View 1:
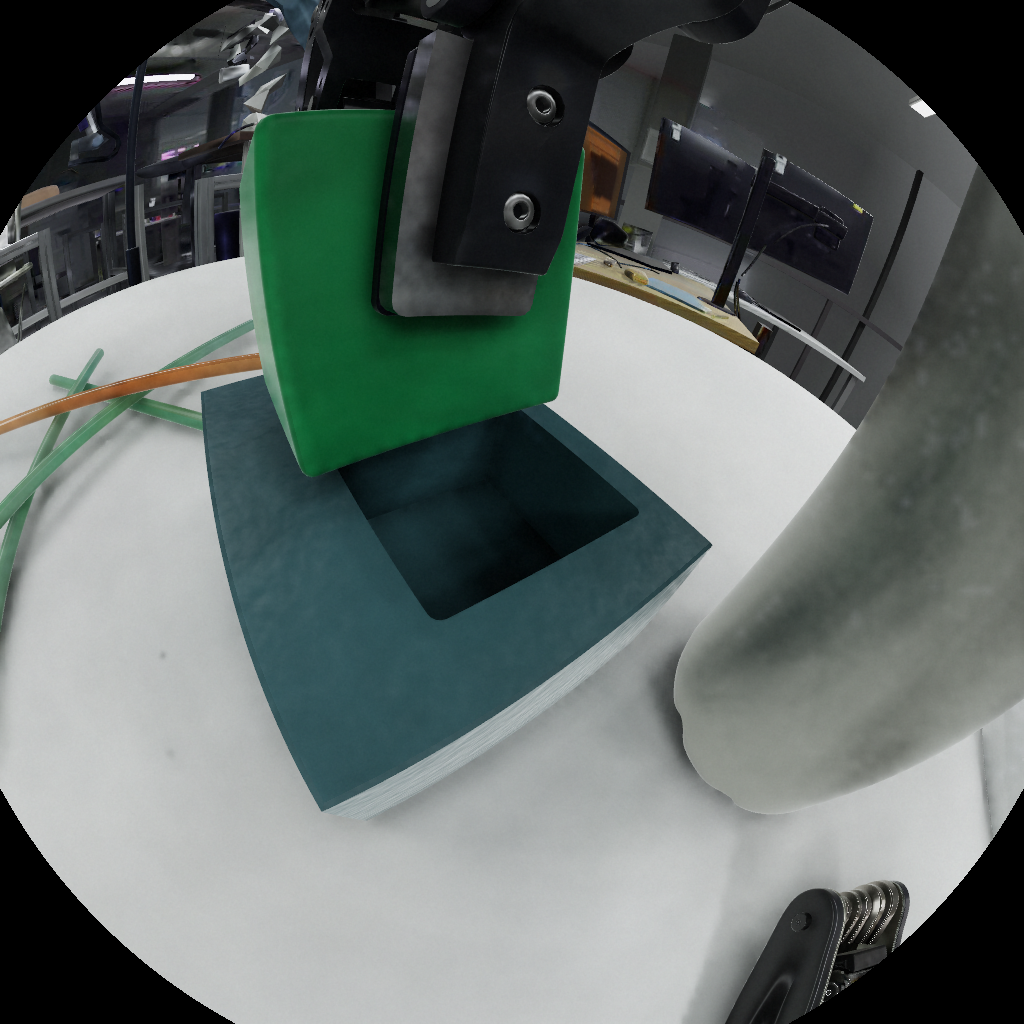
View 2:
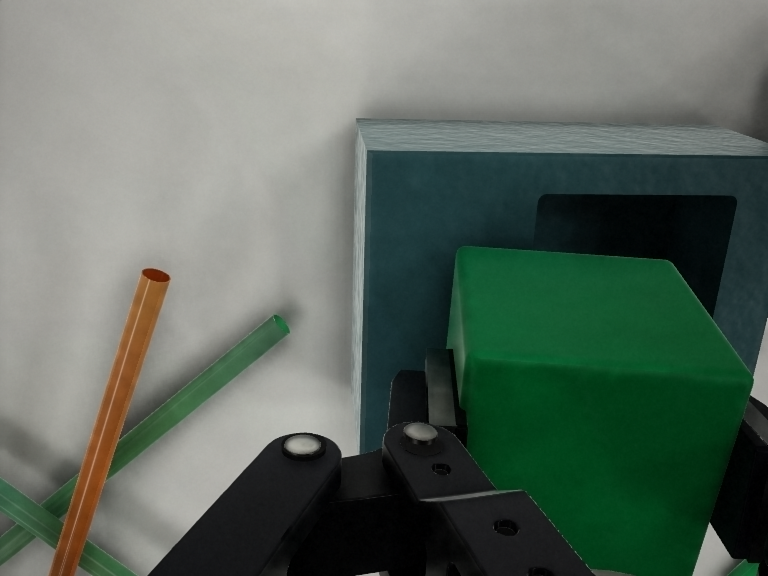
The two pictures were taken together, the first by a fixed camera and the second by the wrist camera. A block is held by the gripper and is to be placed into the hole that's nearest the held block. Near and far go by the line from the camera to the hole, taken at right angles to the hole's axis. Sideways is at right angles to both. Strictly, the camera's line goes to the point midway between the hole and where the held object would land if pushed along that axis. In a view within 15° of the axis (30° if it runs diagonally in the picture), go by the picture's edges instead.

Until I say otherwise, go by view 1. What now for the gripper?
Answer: Tilt the block's back end 8 degrees right and 4 degrees closer to the camera, pivoting on its leading end. Move the block 19.7 mm right and 13.2 mm closer to the camera. Then push it straight in.
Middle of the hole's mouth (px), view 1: (479, 473)
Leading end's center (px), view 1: (393, 388)
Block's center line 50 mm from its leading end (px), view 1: (386, 146)
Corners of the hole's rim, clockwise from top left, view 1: (320, 438), (504, 396), (642, 512), (434, 624)
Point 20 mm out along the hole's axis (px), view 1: (497, 386)
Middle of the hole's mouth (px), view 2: (624, 292)
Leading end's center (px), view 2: (548, 344)
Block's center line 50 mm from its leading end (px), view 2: (587, 482)
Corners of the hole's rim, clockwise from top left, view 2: (538, 193), (738, 195), (699, 379), (517, 382)
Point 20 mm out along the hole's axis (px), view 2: (657, 325)
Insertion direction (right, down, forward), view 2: [-0.09, -0.37, 0.92]
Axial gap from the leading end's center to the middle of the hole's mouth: 10.3 mm
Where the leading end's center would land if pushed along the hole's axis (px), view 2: (536, 326)
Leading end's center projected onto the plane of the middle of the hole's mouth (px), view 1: (392, 428)
